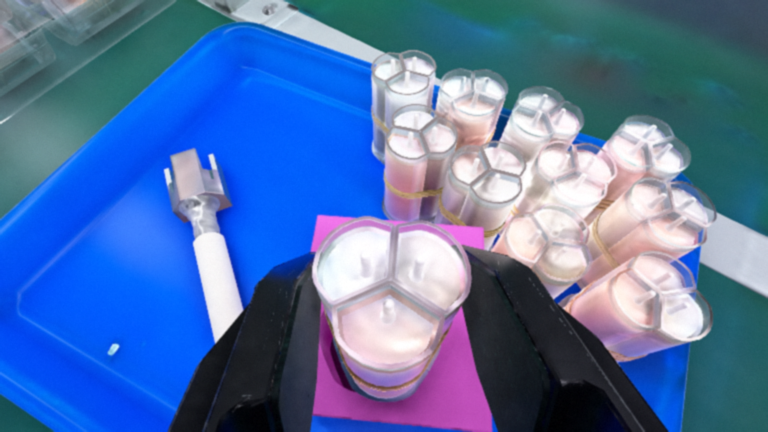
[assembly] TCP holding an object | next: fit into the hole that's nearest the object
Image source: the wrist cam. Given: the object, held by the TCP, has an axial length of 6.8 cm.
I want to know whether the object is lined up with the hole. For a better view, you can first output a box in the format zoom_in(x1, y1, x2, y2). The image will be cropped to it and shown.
zoom_in(260, 202, 490, 432)
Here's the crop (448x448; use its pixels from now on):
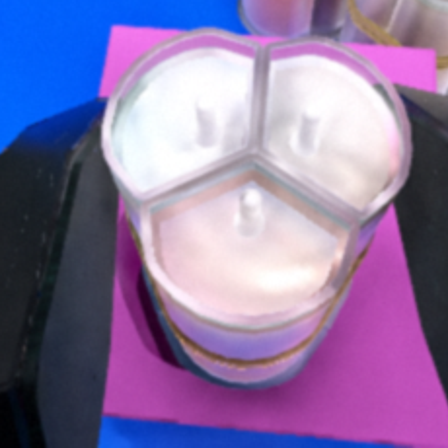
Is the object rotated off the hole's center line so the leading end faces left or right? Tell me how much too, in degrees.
left, 1°
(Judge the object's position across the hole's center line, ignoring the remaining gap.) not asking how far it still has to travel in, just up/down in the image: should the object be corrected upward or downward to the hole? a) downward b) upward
b
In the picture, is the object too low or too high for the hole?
It's too low in the picture.
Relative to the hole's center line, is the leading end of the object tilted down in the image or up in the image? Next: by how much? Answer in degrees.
down, 1°
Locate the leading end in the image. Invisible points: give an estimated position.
x=246, y=273
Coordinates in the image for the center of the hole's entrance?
x=213, y=258
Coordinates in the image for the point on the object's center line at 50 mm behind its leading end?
x=252, y=190
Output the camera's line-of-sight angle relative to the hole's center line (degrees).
11°
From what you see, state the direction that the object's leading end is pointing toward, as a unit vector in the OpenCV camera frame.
[-0.01, 0.50, 0.87]
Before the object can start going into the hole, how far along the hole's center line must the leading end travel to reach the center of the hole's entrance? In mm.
Hard to tell when looking along the axis: probably 0 to 5 mm. A look from the side would settle it.
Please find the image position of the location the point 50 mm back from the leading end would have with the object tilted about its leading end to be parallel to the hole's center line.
x=247, y=198
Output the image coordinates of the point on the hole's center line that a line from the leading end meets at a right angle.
x=213, y=257
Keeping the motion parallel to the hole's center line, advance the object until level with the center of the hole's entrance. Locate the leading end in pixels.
x=246, y=275
